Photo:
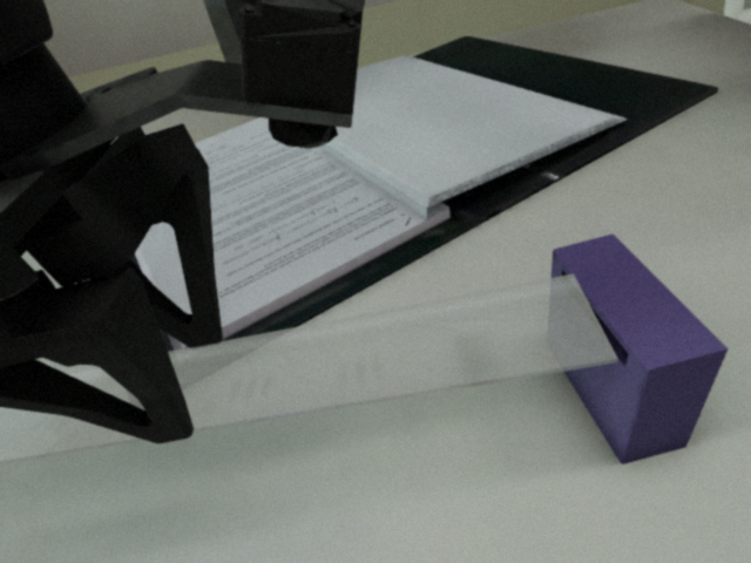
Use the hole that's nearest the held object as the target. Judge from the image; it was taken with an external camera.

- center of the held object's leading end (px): (593, 313)
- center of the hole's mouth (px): (591, 314)
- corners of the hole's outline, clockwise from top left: (562, 269), (628, 354), (625, 367), (561, 281)
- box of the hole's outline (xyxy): [561, 269, 628, 367]
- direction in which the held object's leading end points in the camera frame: [0.97, -0.20, -0.15]
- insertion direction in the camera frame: [0.97, -0.25, 0.02]
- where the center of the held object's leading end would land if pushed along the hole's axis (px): (610, 309)
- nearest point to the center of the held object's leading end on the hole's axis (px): (575, 318)
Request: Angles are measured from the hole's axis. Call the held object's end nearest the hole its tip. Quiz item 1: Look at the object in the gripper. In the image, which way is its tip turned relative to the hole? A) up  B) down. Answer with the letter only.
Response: B
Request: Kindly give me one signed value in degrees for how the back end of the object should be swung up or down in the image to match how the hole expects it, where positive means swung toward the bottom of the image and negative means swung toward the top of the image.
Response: +5°
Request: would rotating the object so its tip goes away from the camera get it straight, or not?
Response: yes
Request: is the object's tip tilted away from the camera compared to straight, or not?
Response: no
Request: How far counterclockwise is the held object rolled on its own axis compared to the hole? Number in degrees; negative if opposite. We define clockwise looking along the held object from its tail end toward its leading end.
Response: +2
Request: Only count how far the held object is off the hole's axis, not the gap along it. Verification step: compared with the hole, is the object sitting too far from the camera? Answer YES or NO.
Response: NO
